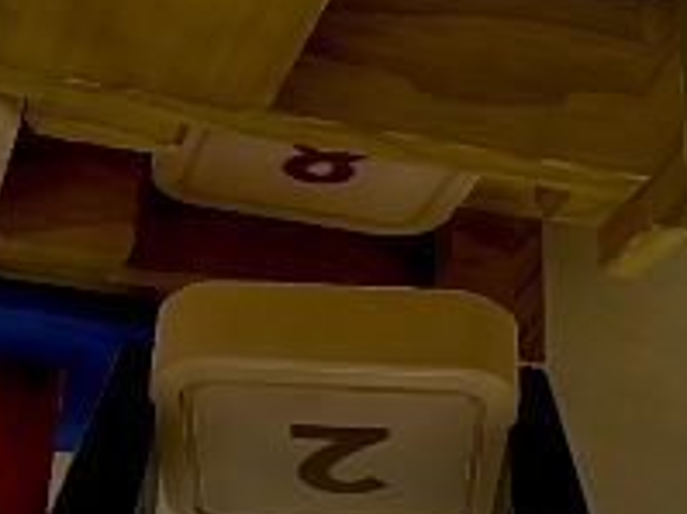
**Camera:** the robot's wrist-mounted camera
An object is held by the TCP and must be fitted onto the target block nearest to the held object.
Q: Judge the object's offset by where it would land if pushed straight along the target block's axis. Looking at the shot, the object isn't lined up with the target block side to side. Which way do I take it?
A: Left
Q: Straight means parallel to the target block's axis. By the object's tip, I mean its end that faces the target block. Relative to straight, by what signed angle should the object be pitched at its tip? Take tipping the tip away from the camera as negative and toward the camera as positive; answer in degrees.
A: +10.9°
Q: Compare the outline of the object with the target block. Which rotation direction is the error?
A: Counterclockwise
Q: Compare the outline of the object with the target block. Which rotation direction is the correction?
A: Clockwise
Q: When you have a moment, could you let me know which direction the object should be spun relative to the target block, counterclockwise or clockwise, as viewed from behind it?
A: Clockwise
